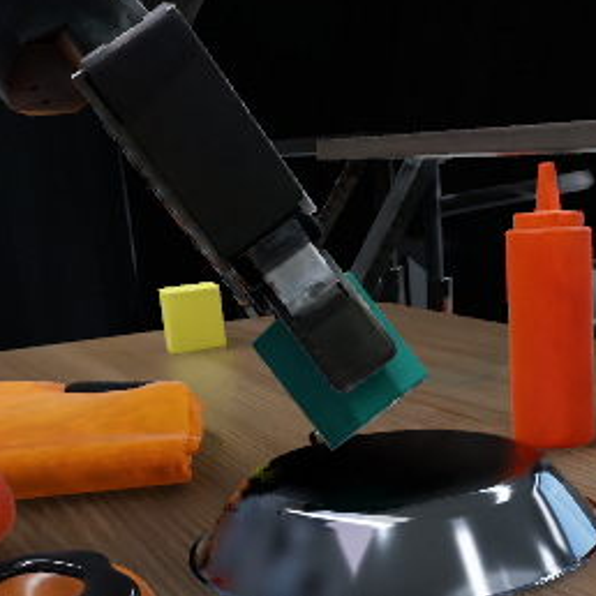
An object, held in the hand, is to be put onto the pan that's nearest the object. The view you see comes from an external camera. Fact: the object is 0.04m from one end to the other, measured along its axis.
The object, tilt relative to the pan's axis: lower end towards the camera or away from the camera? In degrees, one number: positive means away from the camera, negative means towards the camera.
-14

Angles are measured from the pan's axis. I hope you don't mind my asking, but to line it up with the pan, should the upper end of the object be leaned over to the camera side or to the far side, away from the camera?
Camera side

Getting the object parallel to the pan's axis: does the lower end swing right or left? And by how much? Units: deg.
33 deg left

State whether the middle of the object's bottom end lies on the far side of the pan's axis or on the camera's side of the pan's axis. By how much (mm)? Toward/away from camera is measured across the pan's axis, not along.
Can't tell exactly from this view: probably between 13 mm to the camera's side and 1 mm to the camera's side. A closer look or another angle would help.
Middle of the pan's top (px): [399, 462]
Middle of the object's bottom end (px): [380, 413]
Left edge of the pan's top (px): [256, 472]
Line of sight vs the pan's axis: 74 deg
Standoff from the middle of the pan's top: 18 mm
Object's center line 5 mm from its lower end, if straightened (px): [378, 397]
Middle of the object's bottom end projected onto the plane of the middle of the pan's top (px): [384, 468]
